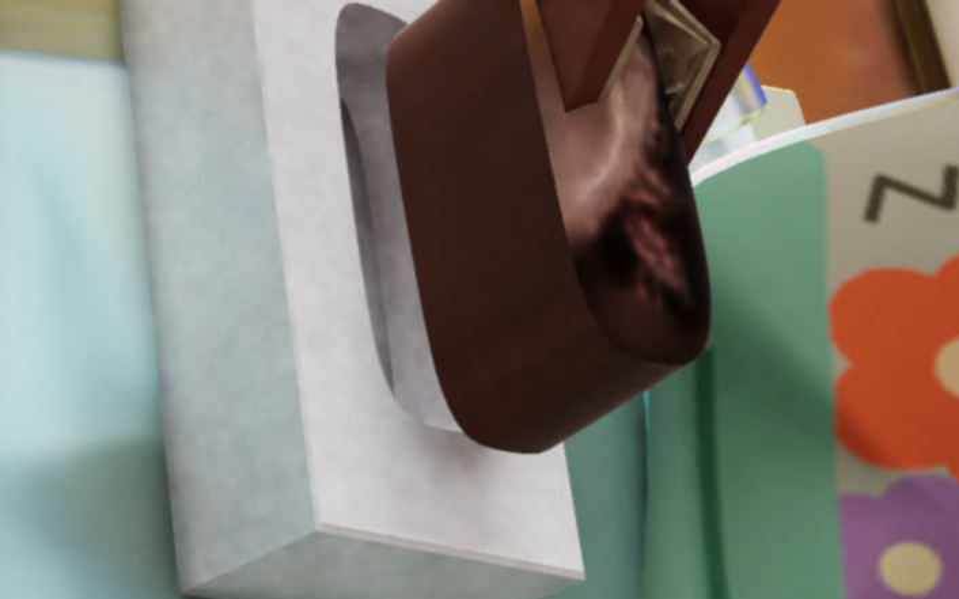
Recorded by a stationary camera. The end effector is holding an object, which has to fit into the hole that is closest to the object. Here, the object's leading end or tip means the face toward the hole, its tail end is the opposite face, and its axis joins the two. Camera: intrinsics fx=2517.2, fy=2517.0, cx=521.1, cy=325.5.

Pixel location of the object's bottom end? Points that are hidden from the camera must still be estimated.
(471, 236)

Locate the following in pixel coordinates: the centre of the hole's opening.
(410, 212)

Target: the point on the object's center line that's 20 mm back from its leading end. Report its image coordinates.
(545, 182)

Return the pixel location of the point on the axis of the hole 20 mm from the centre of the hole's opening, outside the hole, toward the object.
(494, 165)

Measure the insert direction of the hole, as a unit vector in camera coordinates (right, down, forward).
[-0.73, 0.36, 0.58]

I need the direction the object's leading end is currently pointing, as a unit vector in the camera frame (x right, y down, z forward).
[-0.62, 0.42, 0.66]

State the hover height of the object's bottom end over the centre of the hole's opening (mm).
11 mm

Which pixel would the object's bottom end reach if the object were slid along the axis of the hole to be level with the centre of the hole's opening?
(424, 261)

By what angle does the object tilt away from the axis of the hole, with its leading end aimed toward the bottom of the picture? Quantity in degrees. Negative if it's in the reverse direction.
6

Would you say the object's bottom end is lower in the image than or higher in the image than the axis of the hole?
lower

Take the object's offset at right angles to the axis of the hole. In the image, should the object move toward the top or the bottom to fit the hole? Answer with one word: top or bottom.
top

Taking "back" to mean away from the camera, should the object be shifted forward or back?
back

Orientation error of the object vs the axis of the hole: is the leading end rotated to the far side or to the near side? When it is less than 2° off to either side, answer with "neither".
far side

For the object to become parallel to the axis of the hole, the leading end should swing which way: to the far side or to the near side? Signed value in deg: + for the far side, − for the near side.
-5
